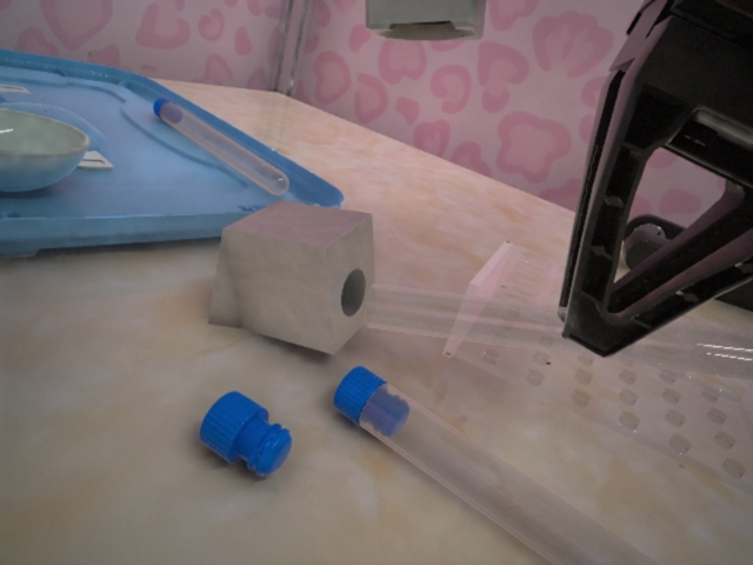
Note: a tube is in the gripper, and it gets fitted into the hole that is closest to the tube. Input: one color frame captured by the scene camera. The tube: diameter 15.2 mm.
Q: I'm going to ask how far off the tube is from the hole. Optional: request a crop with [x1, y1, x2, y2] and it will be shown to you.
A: [280, 140, 550, 410]
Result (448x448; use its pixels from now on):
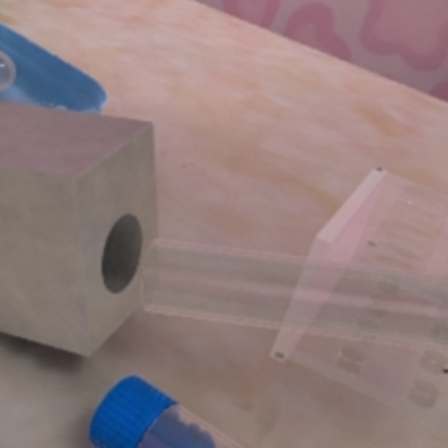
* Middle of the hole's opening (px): (122, 253)
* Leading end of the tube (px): (151, 274)
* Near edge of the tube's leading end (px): (142, 272)
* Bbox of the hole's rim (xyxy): [101, 213, 142, 293]
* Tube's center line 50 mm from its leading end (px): (398, 307)
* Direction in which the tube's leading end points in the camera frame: [-0.96, -0.12, 0.24]
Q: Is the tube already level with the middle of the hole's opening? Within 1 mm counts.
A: No
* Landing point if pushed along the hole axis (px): (127, 269)
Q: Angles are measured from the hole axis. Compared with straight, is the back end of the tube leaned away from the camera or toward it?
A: Away from the camera
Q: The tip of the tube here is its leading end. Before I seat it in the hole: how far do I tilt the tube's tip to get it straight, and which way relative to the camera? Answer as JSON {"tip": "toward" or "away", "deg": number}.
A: {"tip": "away", "deg": 11}
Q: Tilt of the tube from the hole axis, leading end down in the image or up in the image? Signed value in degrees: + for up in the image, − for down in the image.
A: -5
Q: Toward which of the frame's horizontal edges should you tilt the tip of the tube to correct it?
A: Toward the top edge
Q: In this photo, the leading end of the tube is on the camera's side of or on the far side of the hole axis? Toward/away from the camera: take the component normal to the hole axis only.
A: Far side
